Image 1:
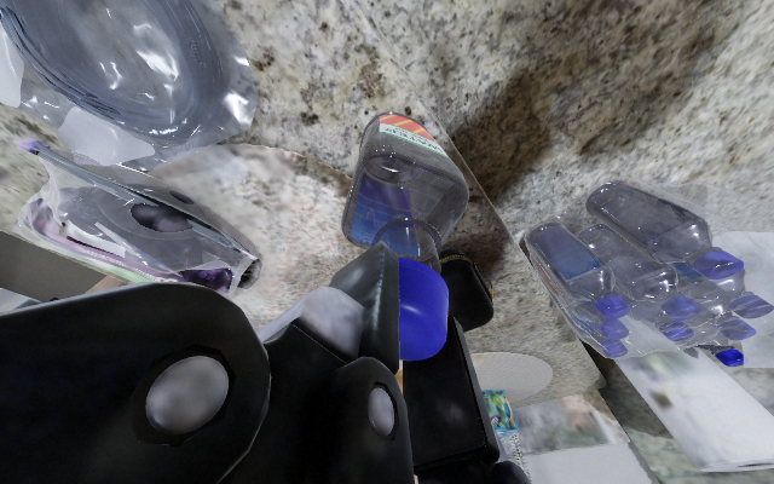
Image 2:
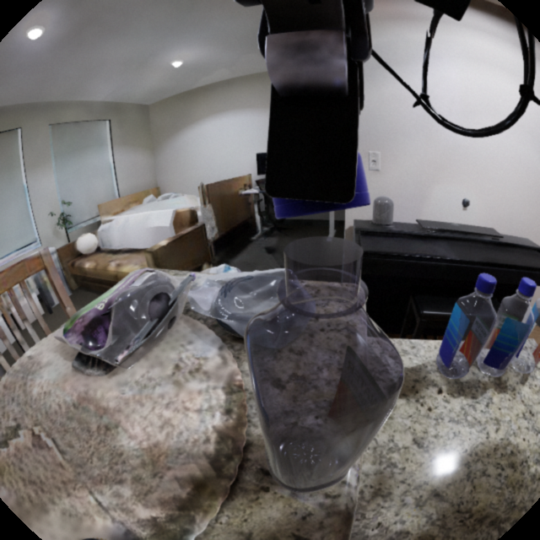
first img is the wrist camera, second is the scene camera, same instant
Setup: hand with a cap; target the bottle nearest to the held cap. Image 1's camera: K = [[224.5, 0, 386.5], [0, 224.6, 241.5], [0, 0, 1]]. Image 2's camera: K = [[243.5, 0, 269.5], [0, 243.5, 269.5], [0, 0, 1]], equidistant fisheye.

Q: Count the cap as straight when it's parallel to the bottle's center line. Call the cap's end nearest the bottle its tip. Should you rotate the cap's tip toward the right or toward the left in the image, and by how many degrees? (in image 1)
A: Toward the left, 14°
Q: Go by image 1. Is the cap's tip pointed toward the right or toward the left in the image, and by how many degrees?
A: Toward the right, 14°
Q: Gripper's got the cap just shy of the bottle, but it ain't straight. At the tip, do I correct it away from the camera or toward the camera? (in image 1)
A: Toward
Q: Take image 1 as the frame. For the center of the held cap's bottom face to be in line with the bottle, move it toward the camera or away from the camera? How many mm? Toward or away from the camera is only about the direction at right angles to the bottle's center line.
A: Away, 3.3 mm
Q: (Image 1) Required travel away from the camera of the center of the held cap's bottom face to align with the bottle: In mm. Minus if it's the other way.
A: 3.3
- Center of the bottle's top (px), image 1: [409, 272]
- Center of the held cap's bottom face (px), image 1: [403, 290]
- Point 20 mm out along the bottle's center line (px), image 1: [414, 316]
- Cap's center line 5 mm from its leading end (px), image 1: [400, 301]
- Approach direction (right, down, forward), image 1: [-0.01, -0.62, 0.78]
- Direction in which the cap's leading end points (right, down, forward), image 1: [0.23, -0.59, 0.77]
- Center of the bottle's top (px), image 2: [323, 248]
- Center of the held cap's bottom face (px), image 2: [323, 210]
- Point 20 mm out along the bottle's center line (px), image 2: [323, 185]
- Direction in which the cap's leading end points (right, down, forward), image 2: [0.19, 0.96, 0.23]
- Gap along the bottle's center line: 11.4 mm
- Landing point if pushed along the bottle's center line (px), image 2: [323, 244]
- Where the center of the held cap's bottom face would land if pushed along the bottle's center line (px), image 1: [401, 267]
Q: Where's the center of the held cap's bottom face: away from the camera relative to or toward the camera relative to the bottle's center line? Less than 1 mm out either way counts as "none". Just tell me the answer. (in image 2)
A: Away
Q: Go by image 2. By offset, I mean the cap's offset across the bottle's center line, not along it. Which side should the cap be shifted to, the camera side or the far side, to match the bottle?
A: The camera side, 4.3 mm.
